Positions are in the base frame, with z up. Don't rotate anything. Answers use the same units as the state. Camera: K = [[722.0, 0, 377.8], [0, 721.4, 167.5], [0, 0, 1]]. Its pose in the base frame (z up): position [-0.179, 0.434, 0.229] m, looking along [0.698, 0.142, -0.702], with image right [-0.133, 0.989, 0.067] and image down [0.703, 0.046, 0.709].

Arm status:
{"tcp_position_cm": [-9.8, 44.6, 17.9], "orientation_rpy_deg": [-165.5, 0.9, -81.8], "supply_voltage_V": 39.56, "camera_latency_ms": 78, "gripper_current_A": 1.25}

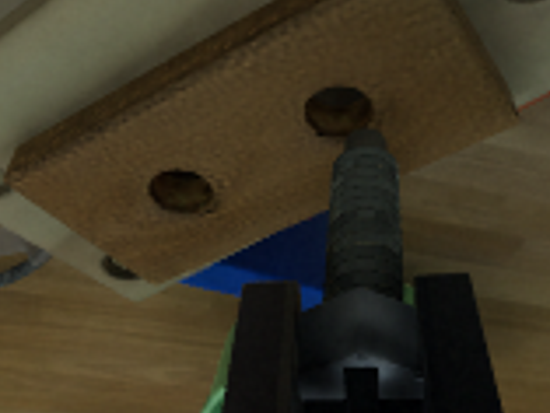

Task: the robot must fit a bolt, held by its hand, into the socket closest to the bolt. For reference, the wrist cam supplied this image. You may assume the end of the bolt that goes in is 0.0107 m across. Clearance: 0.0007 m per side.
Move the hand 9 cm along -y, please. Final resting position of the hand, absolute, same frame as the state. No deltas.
[-9.8, 35.6, 17.9]
